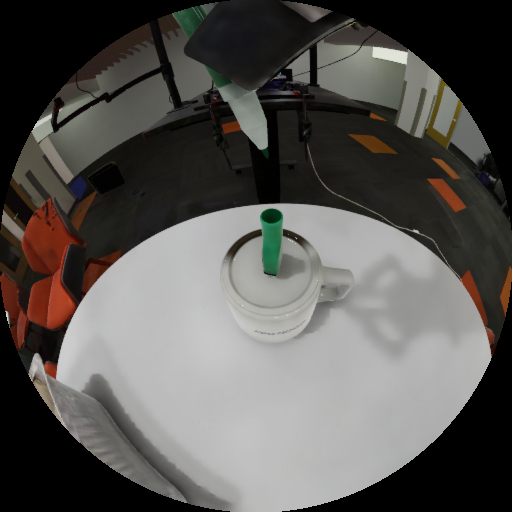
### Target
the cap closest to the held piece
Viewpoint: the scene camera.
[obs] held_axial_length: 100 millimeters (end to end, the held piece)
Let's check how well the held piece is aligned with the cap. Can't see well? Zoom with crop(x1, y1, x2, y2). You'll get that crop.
crop(180, 80, 340, 240)
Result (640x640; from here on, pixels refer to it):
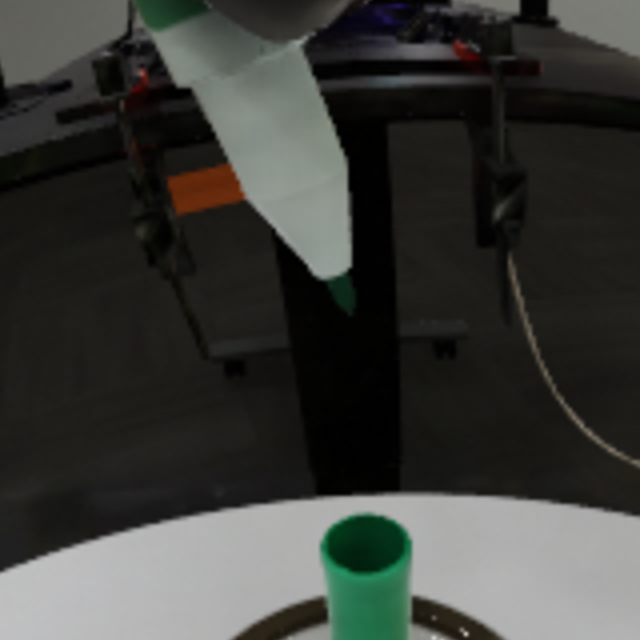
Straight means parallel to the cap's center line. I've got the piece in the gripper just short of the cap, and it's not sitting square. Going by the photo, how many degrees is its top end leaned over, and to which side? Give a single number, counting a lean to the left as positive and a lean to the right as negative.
14.3°
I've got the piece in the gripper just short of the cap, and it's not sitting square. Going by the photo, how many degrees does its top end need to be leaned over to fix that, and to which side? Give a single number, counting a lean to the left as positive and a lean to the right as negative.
-14.3°
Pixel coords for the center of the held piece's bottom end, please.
(352,317)
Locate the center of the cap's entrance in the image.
(365,543)
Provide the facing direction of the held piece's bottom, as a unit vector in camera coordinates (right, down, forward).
[0.35, 0.49, 0.80]
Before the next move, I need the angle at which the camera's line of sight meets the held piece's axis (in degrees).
63.2 deg
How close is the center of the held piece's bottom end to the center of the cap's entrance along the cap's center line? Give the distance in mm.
29.7 mm
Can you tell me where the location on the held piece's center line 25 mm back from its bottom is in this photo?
(242,59)
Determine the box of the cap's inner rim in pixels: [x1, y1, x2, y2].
[326, 515, 405, 573]
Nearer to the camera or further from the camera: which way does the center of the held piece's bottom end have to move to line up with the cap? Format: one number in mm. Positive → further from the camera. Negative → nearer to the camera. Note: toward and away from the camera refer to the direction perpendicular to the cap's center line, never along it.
0.1
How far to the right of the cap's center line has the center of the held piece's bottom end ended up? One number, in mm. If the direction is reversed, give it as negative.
0.1
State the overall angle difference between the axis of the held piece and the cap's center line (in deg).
14.3 deg
